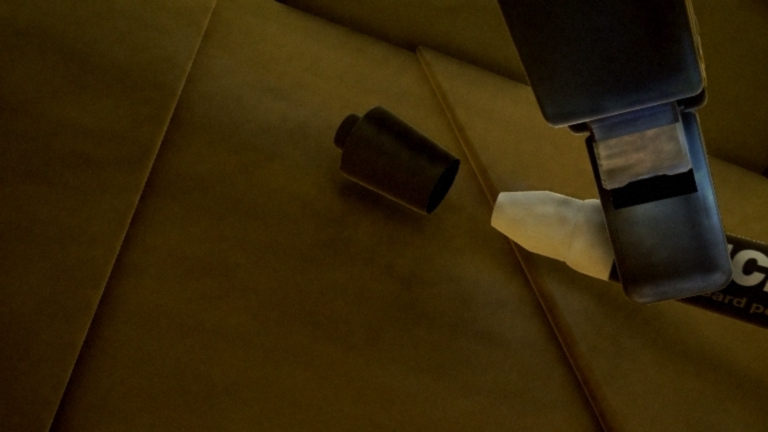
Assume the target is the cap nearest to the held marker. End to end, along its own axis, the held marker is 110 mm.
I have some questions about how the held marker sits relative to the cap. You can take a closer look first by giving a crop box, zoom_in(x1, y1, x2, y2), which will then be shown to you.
zoom_in(380, 110, 610, 340)
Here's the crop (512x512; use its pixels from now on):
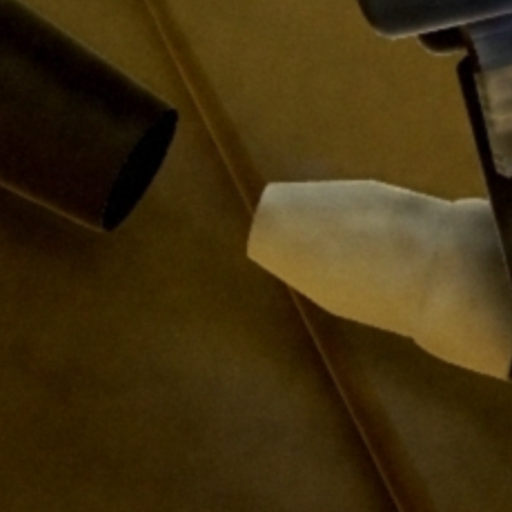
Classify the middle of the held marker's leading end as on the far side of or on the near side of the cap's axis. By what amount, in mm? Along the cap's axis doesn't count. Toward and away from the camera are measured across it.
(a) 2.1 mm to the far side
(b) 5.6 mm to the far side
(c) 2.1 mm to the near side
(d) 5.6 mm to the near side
b
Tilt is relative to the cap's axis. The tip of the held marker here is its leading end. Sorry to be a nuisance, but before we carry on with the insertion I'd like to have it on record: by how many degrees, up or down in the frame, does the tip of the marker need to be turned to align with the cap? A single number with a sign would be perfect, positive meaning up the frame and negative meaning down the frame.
+14°
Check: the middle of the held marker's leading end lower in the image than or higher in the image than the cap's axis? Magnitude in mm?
higher, 1.7 mm
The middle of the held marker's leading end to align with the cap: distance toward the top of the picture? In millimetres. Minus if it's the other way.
-1.7
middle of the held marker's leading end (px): (259, 220)
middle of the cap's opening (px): (137, 169)
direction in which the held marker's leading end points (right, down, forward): [-0.92, -0.28, 0.28]
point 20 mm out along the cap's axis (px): (304, 266)
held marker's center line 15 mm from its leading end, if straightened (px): (385, 292)
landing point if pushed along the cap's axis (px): (156, 161)
